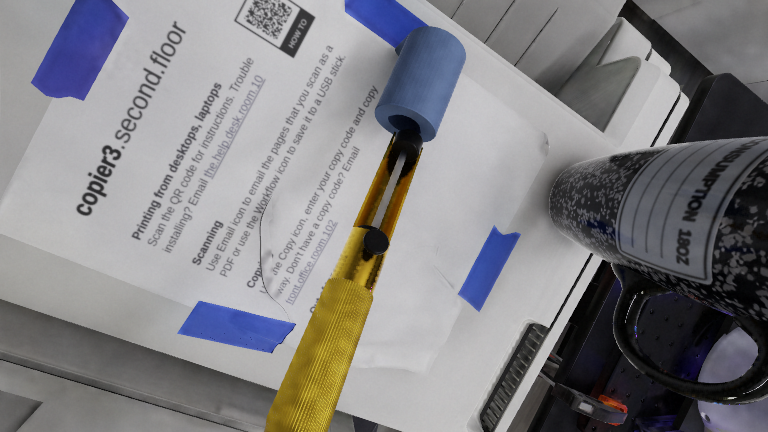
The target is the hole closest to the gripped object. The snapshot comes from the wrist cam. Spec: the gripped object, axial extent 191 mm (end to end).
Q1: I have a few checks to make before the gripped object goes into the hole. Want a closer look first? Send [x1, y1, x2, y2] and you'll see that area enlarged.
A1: [310, 50, 500, 240]
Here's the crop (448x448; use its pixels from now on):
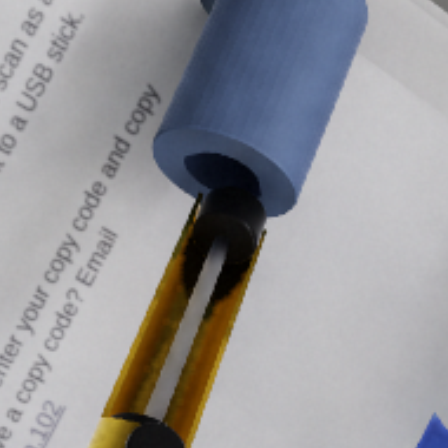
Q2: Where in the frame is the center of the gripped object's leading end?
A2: (233, 211)
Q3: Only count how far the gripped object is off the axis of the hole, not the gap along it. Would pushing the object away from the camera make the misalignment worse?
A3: Yes
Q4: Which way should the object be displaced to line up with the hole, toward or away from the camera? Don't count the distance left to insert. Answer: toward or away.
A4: toward
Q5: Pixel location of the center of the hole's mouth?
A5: (223, 176)
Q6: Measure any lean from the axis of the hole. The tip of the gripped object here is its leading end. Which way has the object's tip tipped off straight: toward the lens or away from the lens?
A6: Away from the lens, by 23°.
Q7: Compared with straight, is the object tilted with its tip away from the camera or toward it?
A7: It's tilted with its tip away from the camera.
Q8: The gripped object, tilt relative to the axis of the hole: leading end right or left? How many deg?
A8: 0°
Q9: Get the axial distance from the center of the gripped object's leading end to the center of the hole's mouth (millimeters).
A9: 4.9
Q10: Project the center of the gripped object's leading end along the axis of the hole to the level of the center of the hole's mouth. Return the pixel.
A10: (241, 193)
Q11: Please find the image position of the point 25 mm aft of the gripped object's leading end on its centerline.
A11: (204, 285)
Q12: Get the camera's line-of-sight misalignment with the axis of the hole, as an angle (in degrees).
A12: 63
